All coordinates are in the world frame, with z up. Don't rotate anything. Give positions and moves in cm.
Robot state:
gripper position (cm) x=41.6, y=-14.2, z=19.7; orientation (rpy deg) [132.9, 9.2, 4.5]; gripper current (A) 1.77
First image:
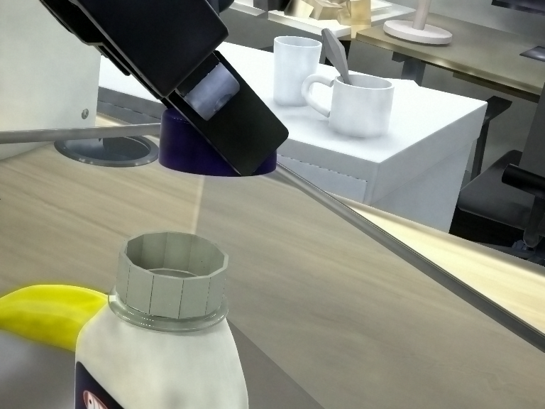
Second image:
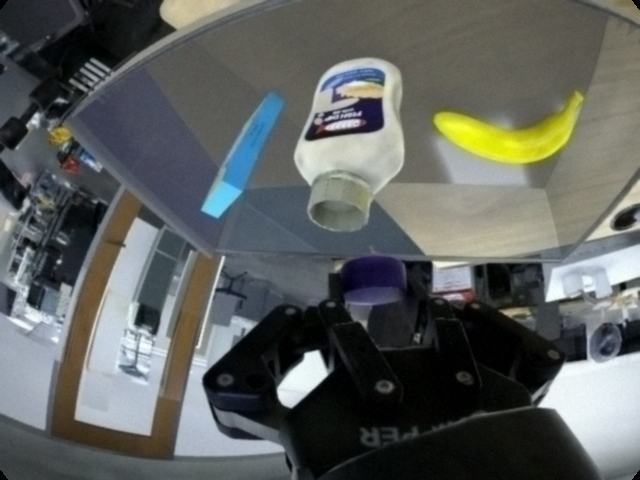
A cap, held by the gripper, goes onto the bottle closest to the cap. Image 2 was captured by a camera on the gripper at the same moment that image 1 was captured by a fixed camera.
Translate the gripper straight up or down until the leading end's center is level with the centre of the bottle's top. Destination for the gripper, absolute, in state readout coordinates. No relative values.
x=41.6, y=-14.2, z=17.5
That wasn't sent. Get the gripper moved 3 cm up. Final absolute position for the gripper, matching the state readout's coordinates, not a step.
x=41.6, y=-14.2, z=22.7
